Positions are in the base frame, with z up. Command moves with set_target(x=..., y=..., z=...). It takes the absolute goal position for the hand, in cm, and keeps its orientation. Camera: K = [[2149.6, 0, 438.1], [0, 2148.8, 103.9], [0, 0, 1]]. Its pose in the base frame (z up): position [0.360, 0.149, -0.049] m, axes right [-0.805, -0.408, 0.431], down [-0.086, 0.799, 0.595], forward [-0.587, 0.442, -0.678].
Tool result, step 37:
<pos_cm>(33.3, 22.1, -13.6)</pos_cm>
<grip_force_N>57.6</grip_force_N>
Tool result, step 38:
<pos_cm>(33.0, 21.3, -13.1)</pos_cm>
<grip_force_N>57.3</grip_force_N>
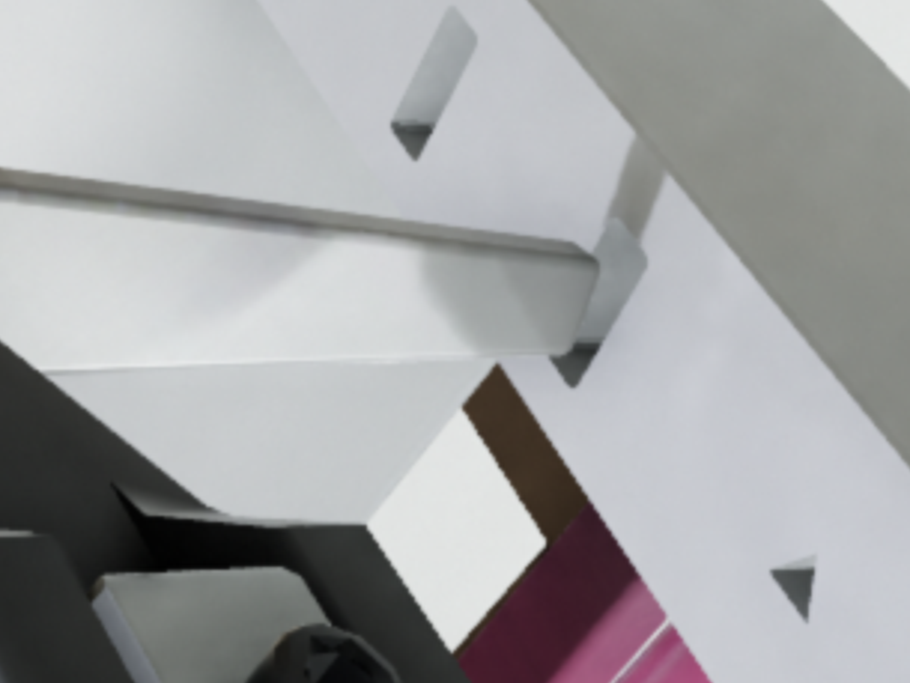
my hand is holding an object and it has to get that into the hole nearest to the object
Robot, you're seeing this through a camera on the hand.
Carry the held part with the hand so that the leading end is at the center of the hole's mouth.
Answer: set_target(x=32.8, y=21.3, z=-13.1)

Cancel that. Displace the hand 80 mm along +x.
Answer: set_target(x=41.0, y=21.3, z=-13.1)

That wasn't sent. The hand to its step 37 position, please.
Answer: set_target(x=33.3, y=22.1, z=-13.6)
